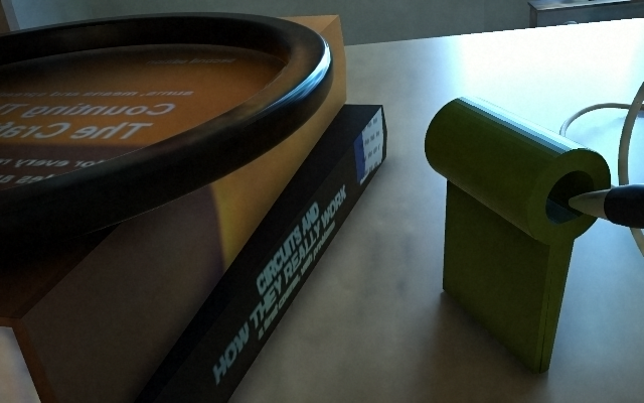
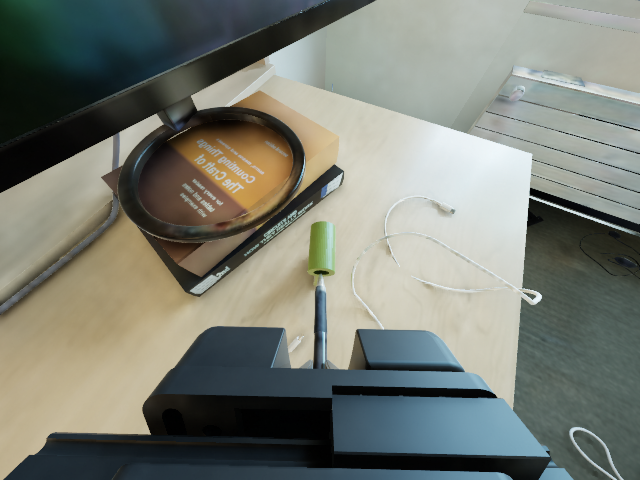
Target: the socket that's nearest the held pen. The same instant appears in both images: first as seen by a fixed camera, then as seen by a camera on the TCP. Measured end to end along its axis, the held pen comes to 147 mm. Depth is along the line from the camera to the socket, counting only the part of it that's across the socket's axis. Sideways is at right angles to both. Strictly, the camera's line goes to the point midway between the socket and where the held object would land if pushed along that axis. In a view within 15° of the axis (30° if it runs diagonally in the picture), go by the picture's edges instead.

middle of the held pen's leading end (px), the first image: [572, 202]
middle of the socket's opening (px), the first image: [570, 198]
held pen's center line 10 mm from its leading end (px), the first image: [600, 204]
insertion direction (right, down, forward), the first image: [-0.38, -0.39, 0.84]
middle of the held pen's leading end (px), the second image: [320, 274]
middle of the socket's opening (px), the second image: [321, 272]
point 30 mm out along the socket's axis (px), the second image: [319, 303]
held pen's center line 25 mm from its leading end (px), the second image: [320, 296]
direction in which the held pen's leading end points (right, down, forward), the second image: [0.02, -0.68, 0.73]
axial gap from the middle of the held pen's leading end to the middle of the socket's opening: 1.7 mm
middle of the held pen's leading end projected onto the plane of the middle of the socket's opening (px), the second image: [320, 272]
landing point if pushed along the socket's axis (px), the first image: [568, 199]

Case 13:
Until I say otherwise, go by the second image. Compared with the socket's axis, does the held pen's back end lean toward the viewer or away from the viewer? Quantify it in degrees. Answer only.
toward, 21.0 degrees

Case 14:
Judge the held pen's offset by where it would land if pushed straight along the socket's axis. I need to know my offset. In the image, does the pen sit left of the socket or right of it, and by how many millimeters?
Left of it, 0.7 mm
